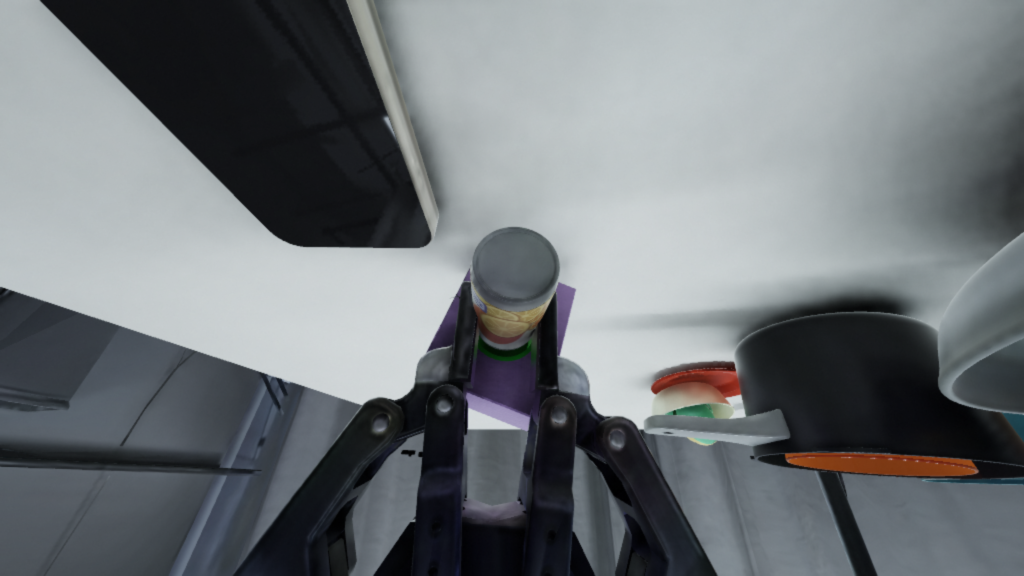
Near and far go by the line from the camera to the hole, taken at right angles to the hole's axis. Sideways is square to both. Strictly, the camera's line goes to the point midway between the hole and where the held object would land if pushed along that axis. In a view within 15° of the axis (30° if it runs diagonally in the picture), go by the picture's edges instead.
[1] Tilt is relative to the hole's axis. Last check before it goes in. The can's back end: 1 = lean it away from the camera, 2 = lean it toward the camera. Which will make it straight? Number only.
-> 1

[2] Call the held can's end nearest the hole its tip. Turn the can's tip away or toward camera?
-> toward

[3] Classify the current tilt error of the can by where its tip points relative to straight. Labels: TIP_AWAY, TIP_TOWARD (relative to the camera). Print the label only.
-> TIP_AWAY

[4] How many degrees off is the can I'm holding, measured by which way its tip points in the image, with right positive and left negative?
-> 5°
